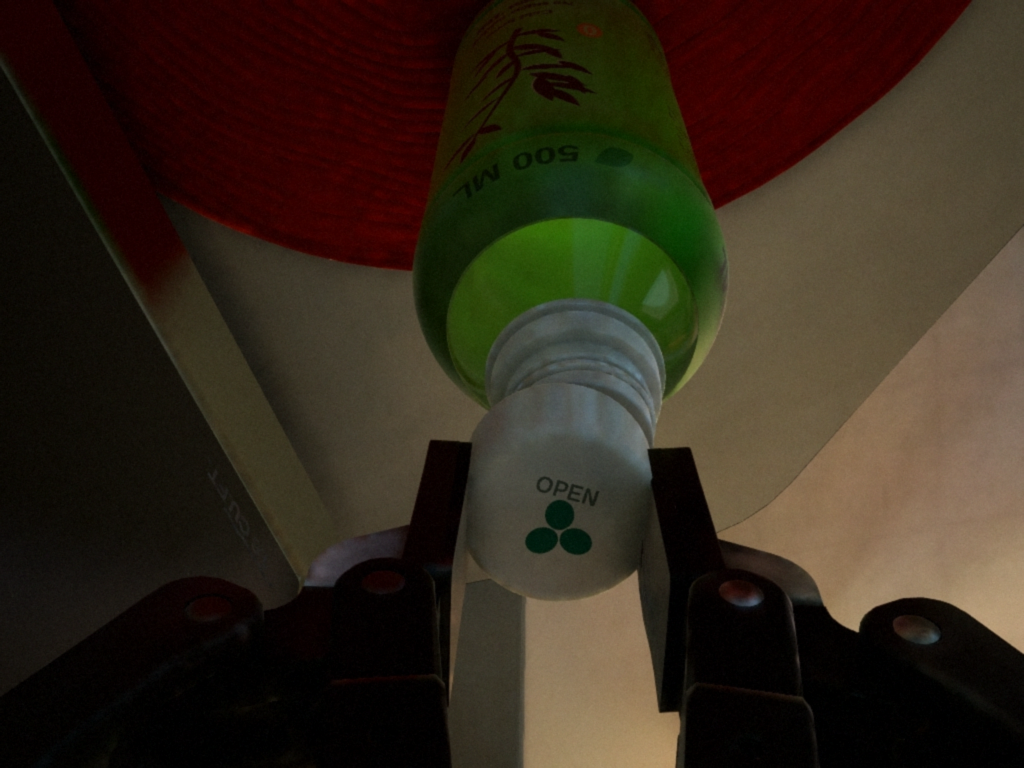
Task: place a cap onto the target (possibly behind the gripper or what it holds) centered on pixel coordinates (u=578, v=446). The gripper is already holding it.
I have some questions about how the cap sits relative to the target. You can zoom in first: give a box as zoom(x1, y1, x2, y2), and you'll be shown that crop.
zoom(310, 320, 690, 700)
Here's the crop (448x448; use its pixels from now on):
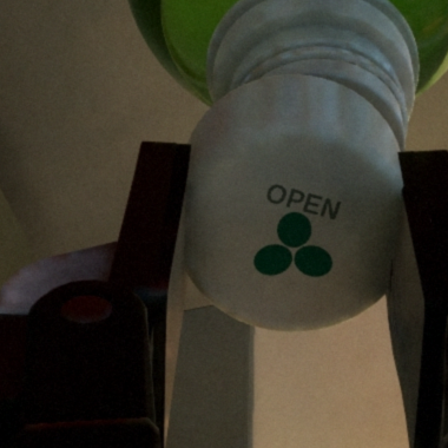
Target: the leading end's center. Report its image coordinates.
(292, 172)
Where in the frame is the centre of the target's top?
(316, 148)
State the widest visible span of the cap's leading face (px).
220 px
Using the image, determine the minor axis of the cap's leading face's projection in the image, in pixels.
196 px
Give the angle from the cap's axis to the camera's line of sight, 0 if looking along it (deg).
27°
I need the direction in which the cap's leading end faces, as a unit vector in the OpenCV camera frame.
[0.03, -0.38, 0.93]
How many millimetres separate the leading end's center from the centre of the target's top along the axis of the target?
5.4 mm
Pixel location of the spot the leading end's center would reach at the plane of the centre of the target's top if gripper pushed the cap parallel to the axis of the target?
(291, 149)
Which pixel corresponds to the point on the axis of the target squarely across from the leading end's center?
(317, 171)
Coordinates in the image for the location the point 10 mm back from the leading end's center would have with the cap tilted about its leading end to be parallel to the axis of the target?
(293, 219)
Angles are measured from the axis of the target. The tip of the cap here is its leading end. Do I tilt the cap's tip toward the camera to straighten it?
Yes.
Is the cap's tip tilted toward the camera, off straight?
No.
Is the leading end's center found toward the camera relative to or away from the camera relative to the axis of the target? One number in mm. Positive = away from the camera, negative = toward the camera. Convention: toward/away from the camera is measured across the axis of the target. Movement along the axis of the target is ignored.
0.0
